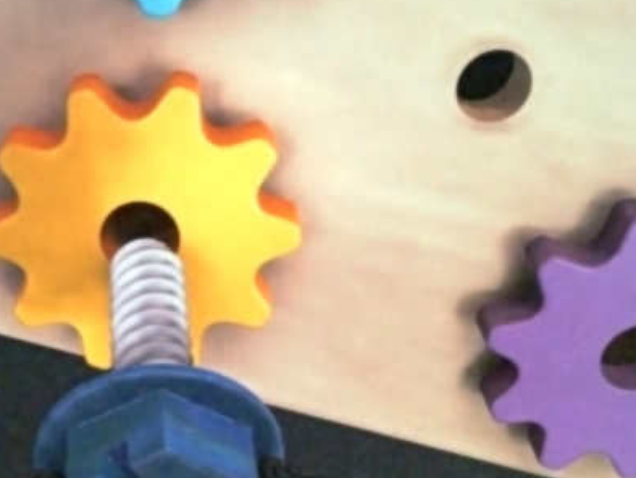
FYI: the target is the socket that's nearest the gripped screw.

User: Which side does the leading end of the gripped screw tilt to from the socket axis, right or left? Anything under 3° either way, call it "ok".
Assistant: left

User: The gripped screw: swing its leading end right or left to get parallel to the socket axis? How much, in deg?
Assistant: 5° right

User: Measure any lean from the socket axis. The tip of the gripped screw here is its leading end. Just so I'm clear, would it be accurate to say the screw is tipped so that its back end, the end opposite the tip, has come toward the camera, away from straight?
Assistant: No

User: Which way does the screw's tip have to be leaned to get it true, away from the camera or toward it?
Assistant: Away

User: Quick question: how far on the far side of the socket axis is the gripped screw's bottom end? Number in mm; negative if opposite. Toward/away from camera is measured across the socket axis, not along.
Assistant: 4.1

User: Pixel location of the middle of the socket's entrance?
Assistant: (139, 239)

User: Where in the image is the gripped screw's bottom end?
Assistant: (142, 265)

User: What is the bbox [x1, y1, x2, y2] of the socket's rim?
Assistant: [99, 201, 179, 275]

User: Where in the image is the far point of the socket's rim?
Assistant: (136, 275)

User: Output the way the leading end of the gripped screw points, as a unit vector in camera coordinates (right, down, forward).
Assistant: [-0.03, -0.65, 0.76]

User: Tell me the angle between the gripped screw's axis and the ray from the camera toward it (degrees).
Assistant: 35

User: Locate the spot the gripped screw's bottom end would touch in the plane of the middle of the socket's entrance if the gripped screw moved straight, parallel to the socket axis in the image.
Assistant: (142, 261)

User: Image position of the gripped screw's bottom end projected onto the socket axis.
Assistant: (139, 242)

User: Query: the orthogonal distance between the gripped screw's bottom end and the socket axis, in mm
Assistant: 4.2
